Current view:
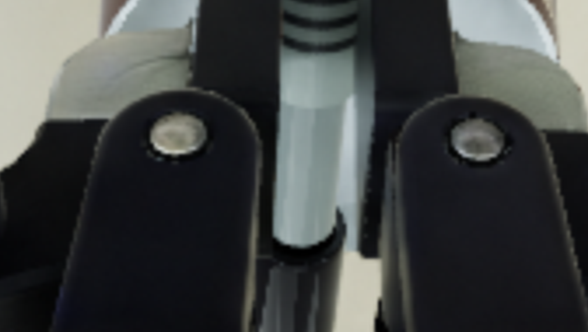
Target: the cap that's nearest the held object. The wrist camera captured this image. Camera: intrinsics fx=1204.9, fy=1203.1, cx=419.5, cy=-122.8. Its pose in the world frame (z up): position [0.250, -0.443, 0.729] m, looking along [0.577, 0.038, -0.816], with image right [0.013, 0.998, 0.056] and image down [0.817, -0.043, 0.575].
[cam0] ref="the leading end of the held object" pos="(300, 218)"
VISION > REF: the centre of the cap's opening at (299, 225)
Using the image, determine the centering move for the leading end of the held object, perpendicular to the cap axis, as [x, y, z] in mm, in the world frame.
[0.0, 0.0, -1.9]
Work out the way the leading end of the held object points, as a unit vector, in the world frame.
[0.99, -0.12, 0.00]
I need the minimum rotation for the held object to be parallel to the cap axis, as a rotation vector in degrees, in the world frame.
[0, 0, -1]
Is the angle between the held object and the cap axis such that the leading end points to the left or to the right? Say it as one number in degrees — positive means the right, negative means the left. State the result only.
1
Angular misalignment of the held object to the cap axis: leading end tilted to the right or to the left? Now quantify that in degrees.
Right, 1 degree
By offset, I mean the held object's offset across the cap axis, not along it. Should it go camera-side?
No.
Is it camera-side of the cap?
Yes.
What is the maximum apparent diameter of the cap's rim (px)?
77 px
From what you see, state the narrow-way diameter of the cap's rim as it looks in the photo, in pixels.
61 px
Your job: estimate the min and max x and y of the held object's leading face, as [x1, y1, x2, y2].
[266, 191, 335, 246]
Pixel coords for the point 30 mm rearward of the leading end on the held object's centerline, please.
(314, 49)
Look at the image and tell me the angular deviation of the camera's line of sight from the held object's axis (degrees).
39 degrees
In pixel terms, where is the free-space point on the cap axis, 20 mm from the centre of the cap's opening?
(309, 120)
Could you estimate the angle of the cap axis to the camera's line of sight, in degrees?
40 degrees
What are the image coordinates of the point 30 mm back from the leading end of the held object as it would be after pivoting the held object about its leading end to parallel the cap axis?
(317, 48)
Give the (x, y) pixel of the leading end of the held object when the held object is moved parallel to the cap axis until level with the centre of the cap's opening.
(299, 237)
